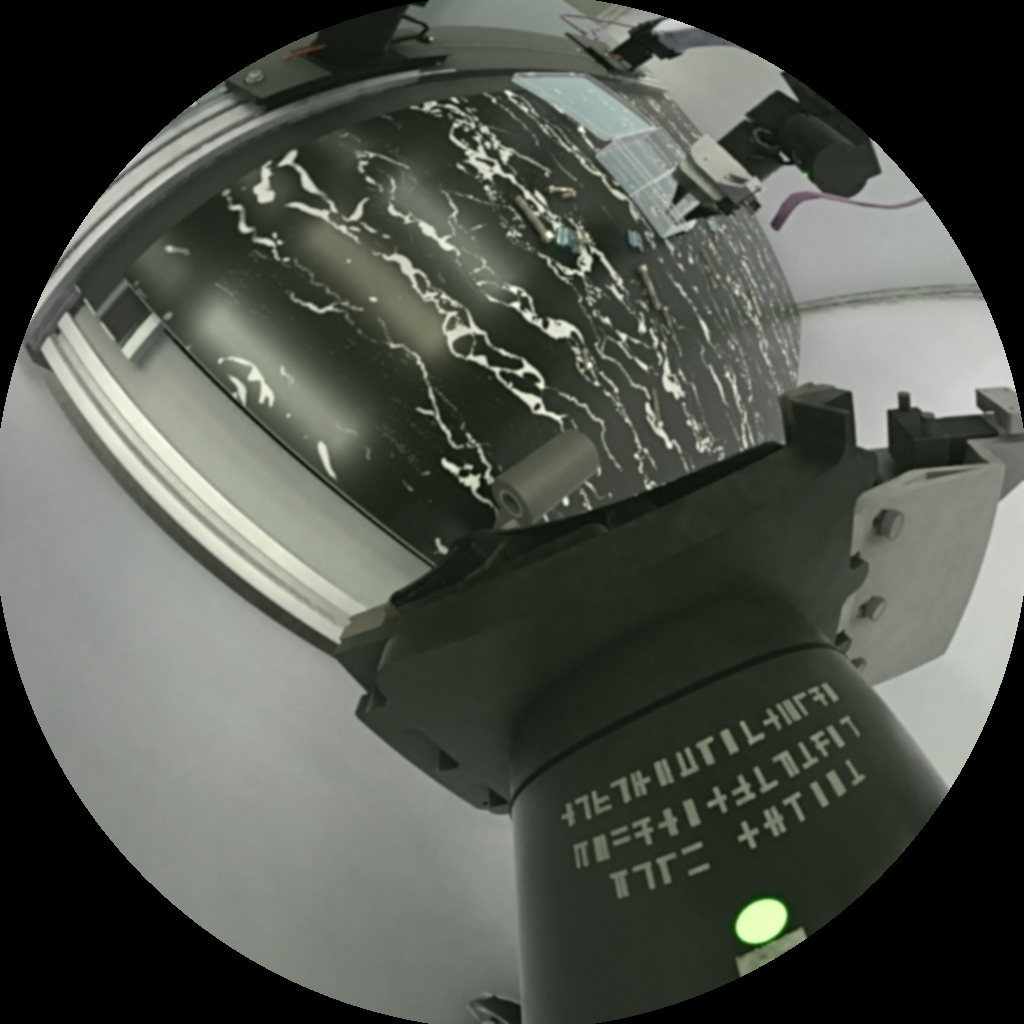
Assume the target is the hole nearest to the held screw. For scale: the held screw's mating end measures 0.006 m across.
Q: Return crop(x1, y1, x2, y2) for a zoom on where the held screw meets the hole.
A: crop(470, 470, 570, 570)
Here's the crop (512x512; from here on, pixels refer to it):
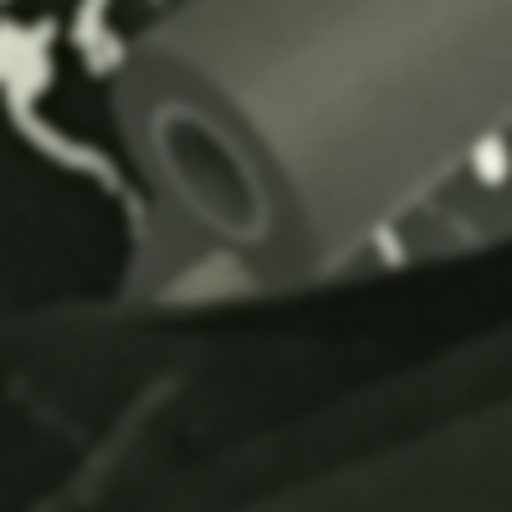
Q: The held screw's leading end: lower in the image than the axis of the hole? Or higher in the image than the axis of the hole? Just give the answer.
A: Lower
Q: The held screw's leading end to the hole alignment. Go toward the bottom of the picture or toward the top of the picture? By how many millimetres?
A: Up, 8.4 mm
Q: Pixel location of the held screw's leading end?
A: [240, 275]
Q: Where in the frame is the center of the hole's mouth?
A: [209, 173]
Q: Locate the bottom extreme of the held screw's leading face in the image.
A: [262, 303]
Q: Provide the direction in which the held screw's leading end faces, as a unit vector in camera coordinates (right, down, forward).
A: [0.72, -0.57, 0.40]
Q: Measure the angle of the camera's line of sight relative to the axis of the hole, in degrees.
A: 65.8 deg
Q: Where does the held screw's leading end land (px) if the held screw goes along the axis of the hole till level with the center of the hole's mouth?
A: [264, 256]
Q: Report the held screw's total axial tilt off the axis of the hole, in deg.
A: 0.5 deg
